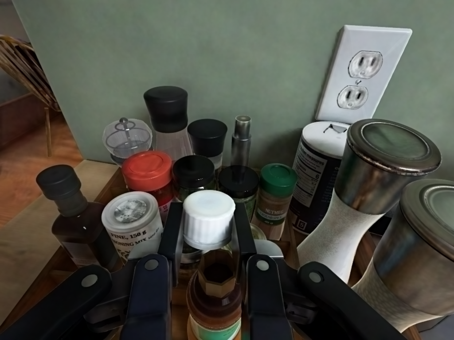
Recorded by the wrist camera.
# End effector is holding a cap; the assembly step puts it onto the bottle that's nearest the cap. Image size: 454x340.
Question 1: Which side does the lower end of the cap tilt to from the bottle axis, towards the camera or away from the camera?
Towards
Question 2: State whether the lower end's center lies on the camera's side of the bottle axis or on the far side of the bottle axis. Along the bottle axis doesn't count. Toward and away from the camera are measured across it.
Far side
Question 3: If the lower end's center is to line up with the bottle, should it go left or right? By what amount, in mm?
6 mm right
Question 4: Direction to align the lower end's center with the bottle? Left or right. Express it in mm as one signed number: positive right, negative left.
6
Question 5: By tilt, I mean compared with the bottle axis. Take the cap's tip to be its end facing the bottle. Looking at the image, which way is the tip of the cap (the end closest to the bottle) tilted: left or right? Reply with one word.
left
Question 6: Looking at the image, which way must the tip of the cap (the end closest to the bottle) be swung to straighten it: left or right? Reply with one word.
right
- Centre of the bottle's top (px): (218, 265)
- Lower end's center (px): (207, 230)
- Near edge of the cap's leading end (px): (207, 250)
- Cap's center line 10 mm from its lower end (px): (208, 216)
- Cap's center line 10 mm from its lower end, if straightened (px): (207, 219)
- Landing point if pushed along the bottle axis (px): (208, 254)
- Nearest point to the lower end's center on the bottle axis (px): (218, 241)
